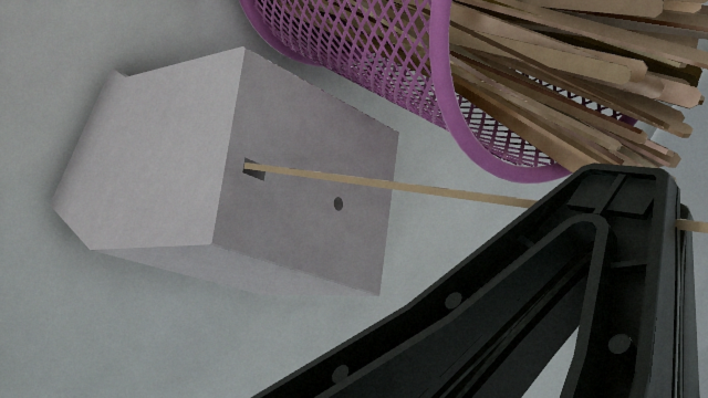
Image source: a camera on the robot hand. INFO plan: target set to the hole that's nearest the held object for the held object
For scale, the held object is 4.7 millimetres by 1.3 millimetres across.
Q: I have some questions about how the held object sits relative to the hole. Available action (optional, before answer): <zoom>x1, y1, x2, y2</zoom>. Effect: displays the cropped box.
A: <zoom>120, 80, 350, 310</zoom>
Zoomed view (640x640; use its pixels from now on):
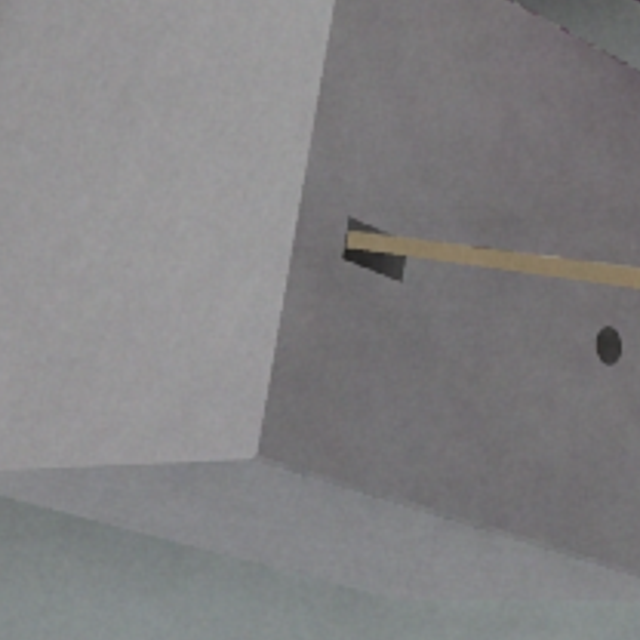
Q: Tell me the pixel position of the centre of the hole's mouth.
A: (375, 250)
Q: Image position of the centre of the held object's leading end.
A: (361, 240)
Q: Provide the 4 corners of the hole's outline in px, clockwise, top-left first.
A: (349, 216), (408, 241), (402, 282), (342, 258)
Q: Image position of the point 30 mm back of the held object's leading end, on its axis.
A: (596, 271)
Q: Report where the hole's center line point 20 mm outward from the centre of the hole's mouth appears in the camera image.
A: (547, 228)
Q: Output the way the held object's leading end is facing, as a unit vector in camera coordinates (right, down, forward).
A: [-0.66, -0.11, 0.74]
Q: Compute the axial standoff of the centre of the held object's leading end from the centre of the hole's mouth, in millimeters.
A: 5.7 mm
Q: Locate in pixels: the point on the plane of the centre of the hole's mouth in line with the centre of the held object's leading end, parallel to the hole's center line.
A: (314, 246)
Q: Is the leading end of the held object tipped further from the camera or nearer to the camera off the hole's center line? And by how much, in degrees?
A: Further, 10 deg
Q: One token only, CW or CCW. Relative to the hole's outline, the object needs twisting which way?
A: CW
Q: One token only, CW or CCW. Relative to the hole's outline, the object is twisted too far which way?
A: CCW
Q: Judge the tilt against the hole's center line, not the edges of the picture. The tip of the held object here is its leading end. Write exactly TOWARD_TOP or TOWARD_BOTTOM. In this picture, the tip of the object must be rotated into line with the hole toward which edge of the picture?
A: TOWARD_BOTTOM
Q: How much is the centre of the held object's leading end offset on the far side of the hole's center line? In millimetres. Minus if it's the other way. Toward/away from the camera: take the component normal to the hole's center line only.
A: -6.9
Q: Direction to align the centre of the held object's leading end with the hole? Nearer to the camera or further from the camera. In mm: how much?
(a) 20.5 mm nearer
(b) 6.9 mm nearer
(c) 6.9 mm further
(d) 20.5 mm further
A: c
